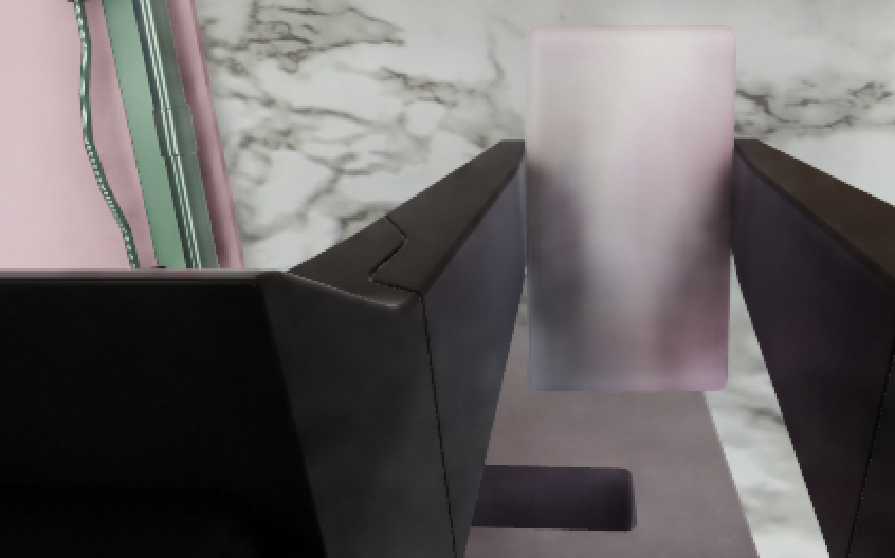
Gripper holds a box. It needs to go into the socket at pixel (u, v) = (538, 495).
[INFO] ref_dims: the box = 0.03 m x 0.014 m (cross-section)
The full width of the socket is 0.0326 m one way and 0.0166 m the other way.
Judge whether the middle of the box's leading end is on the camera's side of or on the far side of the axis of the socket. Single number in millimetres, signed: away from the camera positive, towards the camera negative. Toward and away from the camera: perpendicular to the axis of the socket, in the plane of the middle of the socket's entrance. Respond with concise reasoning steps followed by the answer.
Leading end at (624, 375), socket at (538, 495)
Gap along the axis ≈ 24.4 mm
Pushed straight in, it lands at (621, 518)
Its miss has a component of 20.6 px towards the camera
Scale that way ≈ 3.94 px/mm
Offset = 20.6 / 3.94 = 5.2 mm
So: -5.2
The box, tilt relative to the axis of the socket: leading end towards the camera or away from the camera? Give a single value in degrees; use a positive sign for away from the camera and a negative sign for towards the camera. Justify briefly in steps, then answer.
If it were straight, the box would be seen about 64° from end-on
It's seen about 66° from end-on
Its tail end leans 66 - 64 = 2° away from the camera, so its leading end points towards the camera
So: -2
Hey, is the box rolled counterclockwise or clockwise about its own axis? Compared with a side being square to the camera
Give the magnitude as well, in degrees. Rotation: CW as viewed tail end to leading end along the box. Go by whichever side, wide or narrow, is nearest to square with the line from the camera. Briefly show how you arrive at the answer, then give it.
Across its leading end, its midline runs from (529, 375) to (719, 375)
Square to the camera, that would run from (529, 371) to (721, 379)
So it's rolled about 6° counterclockwise
So: Counterclockwise, 6 deg
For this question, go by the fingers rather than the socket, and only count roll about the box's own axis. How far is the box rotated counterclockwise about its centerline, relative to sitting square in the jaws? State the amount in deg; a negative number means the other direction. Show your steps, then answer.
Across its leading end, its midline runs from (529, 375) to (719, 375)
Square in the fingers, that would run from (529, 373) to (720, 377)
So it's rolled about 3° counterclockwise
So: 3
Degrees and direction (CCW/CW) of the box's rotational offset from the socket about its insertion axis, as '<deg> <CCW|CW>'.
2 CCW
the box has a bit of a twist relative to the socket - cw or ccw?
ccw
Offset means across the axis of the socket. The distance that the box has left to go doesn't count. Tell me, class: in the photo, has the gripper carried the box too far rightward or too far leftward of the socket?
It has carried it too far rightward.
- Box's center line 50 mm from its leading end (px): (626, 54)
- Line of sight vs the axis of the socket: 55 deg
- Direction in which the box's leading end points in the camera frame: [0.00, 0.99, 0.10]
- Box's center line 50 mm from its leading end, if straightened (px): (629, 54)
